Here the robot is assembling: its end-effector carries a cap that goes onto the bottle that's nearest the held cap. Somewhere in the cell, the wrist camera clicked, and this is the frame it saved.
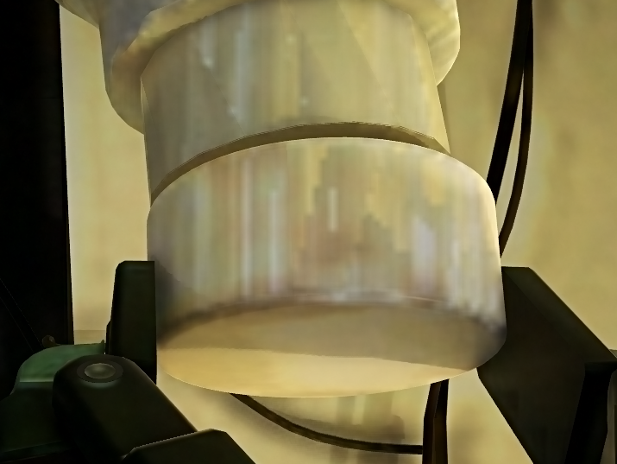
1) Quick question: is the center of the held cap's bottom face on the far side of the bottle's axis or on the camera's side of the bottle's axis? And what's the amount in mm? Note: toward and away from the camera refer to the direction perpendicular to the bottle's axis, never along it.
Camera's side, 0.3 mm

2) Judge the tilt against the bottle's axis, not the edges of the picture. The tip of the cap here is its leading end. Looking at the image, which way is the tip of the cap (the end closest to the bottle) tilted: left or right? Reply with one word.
right

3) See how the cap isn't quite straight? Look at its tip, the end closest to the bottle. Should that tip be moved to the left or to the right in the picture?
Left

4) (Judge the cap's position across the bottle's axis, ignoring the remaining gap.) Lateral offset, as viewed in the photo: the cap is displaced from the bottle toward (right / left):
Right

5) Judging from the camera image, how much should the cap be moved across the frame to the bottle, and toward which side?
2.5 mm toward the left

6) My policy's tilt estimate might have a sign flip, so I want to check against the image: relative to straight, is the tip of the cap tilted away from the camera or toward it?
The tip is tilted away from the camera.

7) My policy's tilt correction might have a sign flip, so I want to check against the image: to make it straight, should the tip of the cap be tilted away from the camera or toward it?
The tip should be tilted toward the camera.

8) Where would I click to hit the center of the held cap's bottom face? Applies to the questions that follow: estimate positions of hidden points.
(316, 216)

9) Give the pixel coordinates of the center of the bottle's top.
(299, 194)

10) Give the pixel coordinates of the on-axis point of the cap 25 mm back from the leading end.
(324, 349)

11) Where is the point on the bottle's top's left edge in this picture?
(151, 217)

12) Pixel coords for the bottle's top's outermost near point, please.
(288, 127)

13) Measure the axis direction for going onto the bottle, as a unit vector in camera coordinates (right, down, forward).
[-0.10, -0.94, 0.33]

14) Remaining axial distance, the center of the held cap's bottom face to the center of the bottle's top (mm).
5.0 mm

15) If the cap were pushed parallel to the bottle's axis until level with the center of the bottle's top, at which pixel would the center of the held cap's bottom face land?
(313, 191)
